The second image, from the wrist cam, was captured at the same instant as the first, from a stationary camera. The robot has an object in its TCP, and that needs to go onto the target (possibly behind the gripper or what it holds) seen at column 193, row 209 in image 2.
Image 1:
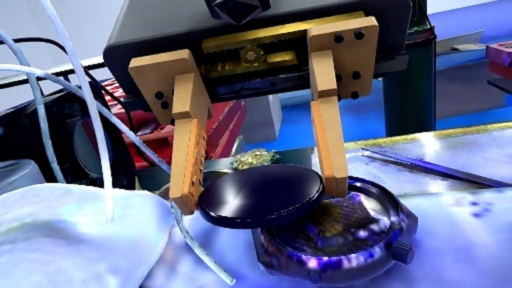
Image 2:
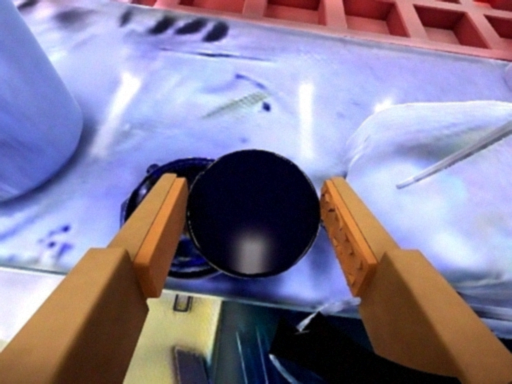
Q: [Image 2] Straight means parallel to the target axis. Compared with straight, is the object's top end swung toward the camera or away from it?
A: The top end is swung toward the camera.

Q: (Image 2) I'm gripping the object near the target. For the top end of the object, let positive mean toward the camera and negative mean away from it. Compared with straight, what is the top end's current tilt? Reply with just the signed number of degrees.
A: 6

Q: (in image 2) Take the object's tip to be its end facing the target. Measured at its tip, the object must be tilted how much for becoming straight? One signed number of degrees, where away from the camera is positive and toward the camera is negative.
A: -6°

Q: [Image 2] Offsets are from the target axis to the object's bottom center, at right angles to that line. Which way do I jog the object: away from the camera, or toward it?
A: away

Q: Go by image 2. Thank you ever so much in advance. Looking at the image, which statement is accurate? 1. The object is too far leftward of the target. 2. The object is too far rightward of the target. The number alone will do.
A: 2

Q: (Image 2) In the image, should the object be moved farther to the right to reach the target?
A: No

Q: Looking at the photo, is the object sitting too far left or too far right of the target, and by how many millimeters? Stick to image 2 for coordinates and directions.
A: Too far right, 20.9 mm

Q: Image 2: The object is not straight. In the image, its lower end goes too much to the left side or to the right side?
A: right

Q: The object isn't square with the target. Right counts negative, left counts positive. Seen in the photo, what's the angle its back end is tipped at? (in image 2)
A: 3°

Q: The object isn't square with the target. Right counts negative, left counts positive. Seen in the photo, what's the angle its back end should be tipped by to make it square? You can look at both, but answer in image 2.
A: -3°
